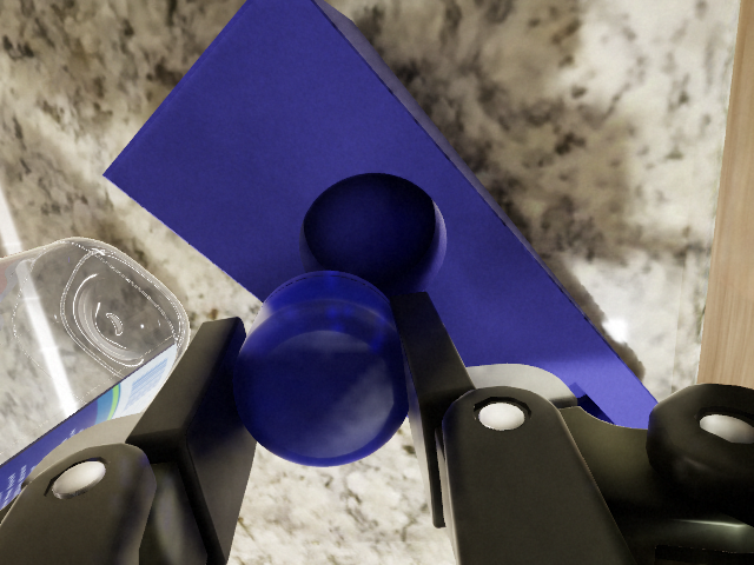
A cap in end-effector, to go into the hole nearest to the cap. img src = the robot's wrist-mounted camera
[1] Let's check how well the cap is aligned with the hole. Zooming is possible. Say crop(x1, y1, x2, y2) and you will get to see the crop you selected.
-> crop(80, 80, 540, 540)
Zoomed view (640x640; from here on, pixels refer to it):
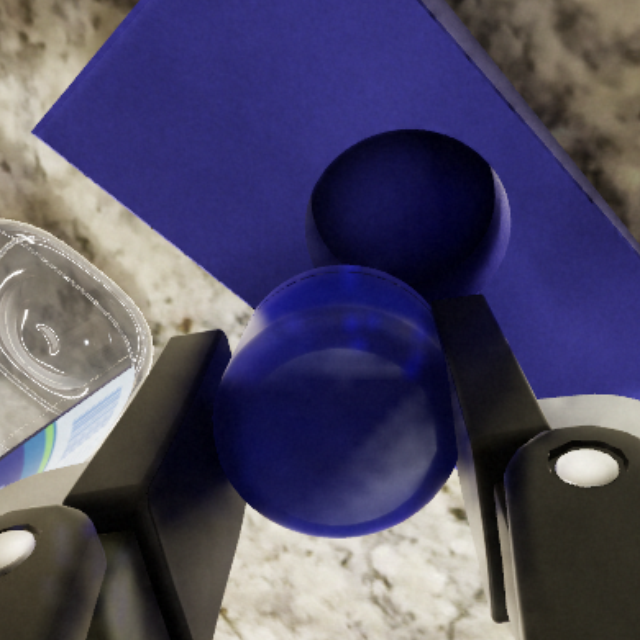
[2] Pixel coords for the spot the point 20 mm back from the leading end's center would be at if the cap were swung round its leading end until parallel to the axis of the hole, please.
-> (341, 458)
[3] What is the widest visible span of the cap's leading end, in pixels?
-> 209 px
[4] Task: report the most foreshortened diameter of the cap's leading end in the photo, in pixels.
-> 192 px
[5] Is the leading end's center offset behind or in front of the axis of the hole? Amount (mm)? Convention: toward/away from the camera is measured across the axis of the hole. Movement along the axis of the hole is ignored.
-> Behind, 16 mm
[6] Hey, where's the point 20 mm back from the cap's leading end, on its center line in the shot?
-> (340, 430)
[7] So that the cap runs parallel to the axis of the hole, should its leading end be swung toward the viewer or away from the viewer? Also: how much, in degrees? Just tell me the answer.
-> Toward, 11°
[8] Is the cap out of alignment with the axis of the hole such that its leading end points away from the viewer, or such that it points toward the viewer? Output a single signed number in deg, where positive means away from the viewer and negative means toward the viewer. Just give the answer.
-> 11
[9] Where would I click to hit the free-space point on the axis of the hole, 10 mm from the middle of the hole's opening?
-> (413, 258)
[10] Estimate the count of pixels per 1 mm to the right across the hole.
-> 6.5
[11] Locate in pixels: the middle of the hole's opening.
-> (408, 231)
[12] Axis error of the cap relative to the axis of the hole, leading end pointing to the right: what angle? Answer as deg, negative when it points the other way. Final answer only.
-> 0
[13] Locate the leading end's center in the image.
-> (345, 364)
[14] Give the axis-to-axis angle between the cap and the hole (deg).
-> 11°
